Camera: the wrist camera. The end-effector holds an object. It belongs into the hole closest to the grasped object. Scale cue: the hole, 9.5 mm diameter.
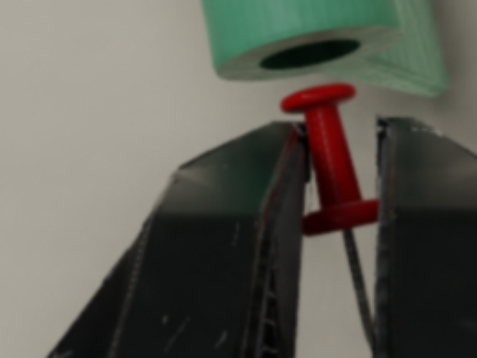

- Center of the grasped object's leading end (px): (315, 86)
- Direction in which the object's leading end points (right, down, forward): [-0.21, -0.97, 0.15]
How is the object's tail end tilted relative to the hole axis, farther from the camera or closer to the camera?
Farther
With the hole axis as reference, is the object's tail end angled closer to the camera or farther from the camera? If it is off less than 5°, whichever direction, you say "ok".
ok
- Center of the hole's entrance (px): (310, 55)
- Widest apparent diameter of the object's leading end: 78 px
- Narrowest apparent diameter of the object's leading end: 9 px
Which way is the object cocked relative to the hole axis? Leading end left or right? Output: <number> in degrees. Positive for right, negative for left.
0
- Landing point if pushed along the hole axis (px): (307, 49)
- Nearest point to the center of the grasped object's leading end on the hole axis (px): (317, 91)
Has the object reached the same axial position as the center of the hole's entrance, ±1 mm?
No
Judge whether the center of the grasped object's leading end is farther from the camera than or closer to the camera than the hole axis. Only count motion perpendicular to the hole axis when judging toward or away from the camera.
Closer
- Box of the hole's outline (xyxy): [259, 39, 360, 69]
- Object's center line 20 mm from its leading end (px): (365, 311)
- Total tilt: 4°
